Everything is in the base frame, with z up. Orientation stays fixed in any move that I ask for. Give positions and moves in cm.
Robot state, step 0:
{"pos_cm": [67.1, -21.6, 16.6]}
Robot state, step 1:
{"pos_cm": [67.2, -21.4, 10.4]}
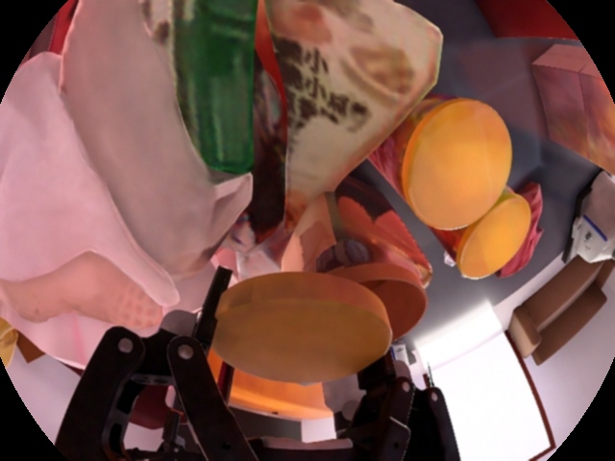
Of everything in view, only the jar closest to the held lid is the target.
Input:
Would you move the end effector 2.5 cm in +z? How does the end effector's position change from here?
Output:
[0.0, 0.0, 2.5]

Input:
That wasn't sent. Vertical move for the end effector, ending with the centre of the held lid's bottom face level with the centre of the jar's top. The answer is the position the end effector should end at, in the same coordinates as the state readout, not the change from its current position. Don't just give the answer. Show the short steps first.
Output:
Now at [67.2, -21.4, 10.4]
Move by [0.0, 0.0, -1.0]
x: 67.2 + 0.0 = 67.2
y: -21.4 + 0.0 = -21.4
z: 10.4 - 1.0 = 9.4
=> [67.2, -21.4, 9.4]
